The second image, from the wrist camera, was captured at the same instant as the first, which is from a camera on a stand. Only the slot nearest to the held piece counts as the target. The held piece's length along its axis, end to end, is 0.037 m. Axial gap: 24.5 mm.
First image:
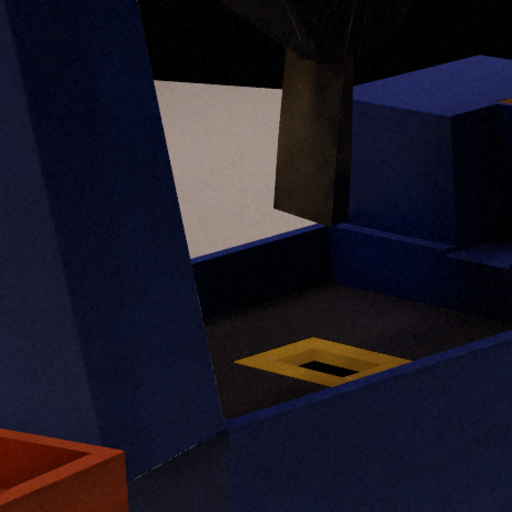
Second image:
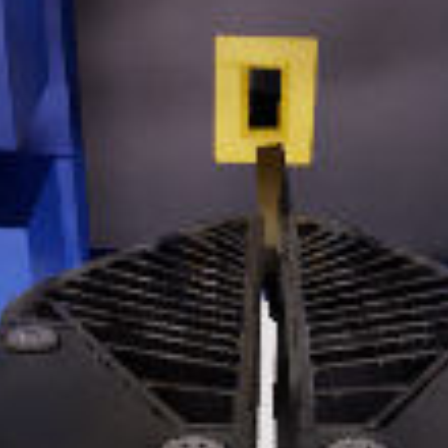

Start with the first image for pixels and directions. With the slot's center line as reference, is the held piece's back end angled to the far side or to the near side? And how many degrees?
Near side, 7 degrees
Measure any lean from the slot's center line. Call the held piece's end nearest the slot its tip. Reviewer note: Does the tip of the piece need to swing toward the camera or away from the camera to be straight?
The tip needs to swing 7° toward the camera.
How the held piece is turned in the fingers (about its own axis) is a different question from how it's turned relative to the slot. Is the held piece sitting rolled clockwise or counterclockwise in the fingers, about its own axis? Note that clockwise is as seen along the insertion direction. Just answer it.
Counterclockwise
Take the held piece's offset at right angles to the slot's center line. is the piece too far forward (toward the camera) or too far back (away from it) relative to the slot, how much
too far forward, 1.2 mm
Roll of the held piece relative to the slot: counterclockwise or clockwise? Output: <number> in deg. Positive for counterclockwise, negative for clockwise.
9
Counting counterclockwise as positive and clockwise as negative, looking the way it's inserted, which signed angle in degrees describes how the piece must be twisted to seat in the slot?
-9°
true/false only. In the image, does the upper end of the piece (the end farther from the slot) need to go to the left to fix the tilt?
true
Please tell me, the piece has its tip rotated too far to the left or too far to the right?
Too far to the left.
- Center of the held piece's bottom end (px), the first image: (310, 214)
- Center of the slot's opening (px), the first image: (328, 362)
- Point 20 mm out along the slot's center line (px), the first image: (321, 240)
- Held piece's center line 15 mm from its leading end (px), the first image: (316, 124)
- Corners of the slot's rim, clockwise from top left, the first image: (278, 360), (314, 349), (378, 365), (342, 376)
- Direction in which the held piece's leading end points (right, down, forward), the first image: [-0.06, 0.92, 0.38]
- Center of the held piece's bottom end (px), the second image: (273, 177)
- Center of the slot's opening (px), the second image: (264, 102)
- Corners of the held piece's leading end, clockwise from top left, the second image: (255, 145), (283, 142), (291, 207), (264, 210)
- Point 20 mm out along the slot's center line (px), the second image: (262, 160)
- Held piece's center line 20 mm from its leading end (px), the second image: (273, 233)
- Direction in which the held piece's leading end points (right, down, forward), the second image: [0.03, -0.27, 0.96]
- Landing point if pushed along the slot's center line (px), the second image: (275, 103)
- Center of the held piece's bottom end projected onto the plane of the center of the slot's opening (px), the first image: (318, 365)
